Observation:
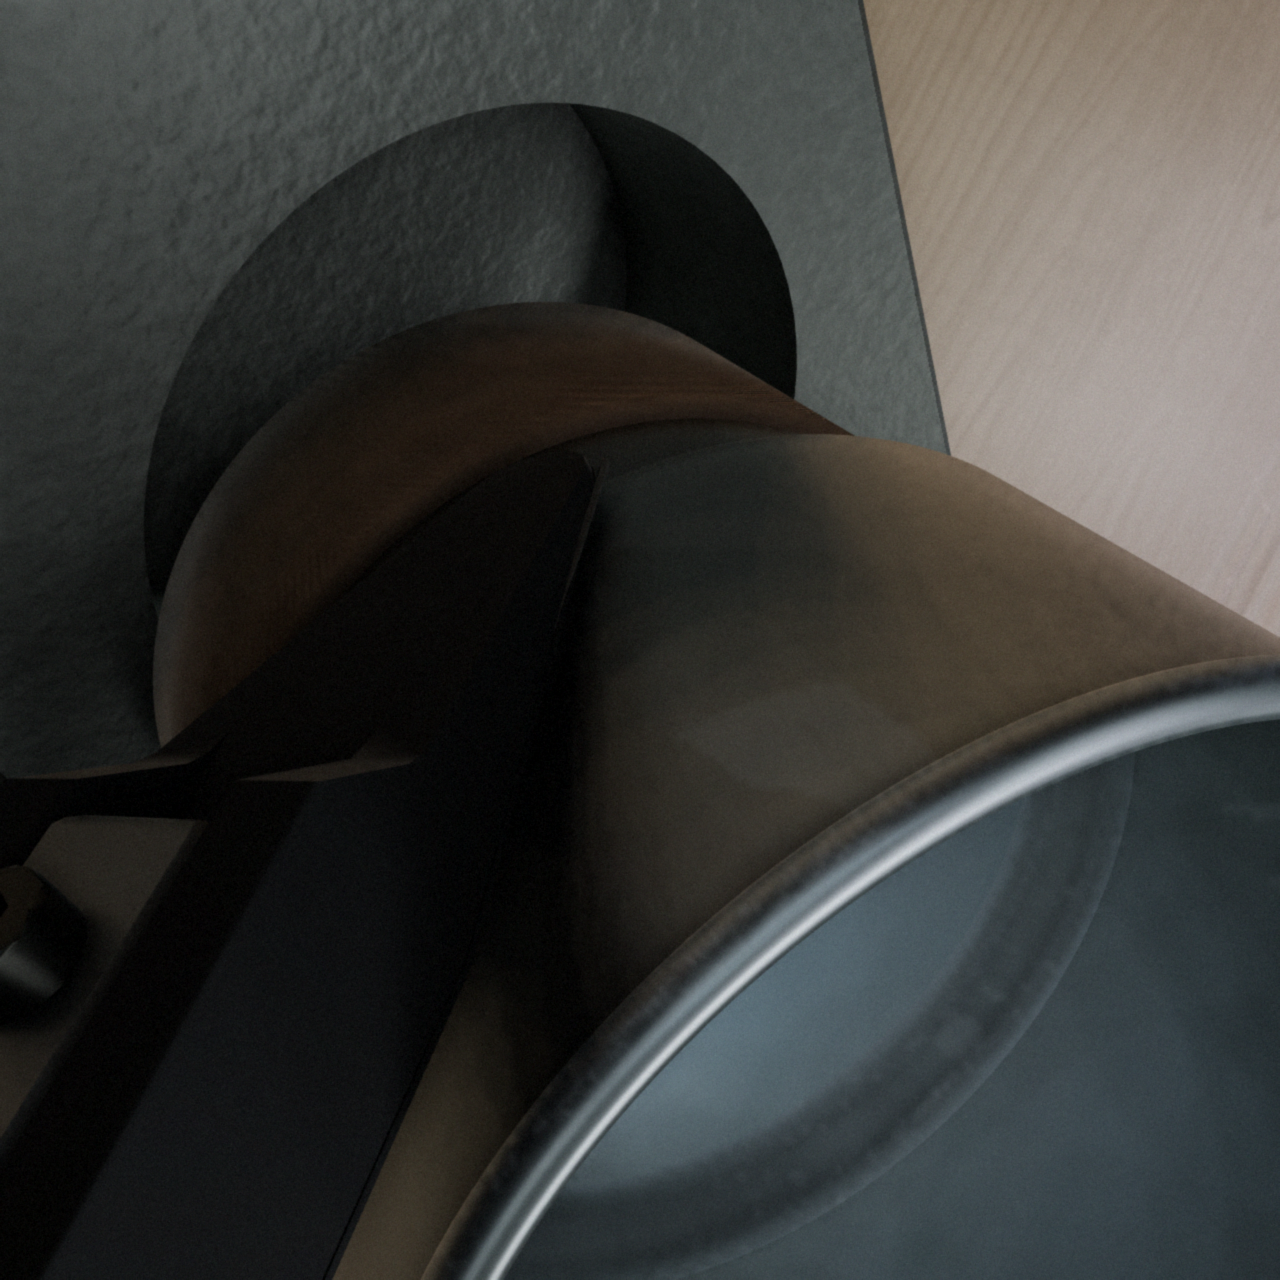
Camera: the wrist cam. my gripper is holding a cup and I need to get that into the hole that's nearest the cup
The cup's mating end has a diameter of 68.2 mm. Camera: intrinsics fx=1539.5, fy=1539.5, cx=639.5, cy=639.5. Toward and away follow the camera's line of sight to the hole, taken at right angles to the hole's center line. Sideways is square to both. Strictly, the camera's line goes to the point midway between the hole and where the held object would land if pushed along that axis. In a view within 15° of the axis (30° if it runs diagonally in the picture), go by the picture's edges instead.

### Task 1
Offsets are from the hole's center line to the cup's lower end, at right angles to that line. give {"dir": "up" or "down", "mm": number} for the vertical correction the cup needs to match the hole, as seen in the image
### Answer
{"dir": "up", "mm": 11.6}
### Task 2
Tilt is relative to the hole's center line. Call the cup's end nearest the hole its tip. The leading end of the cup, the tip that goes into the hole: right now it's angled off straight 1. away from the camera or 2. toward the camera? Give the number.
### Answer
1
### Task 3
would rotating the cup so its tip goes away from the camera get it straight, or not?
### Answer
no
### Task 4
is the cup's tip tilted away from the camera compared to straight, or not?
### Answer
yes
